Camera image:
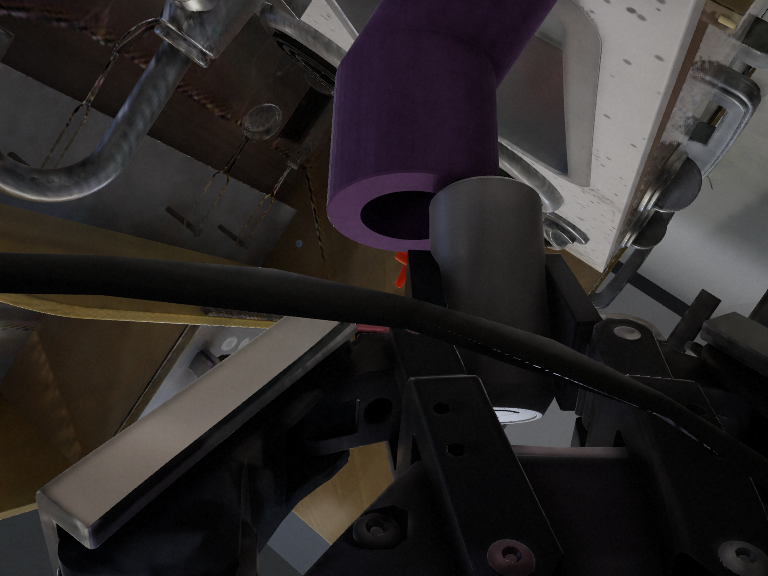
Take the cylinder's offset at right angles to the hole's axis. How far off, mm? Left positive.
-18.6 mm
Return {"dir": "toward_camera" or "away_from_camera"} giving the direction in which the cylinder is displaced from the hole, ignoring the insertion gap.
{"dir": "toward_camera"}
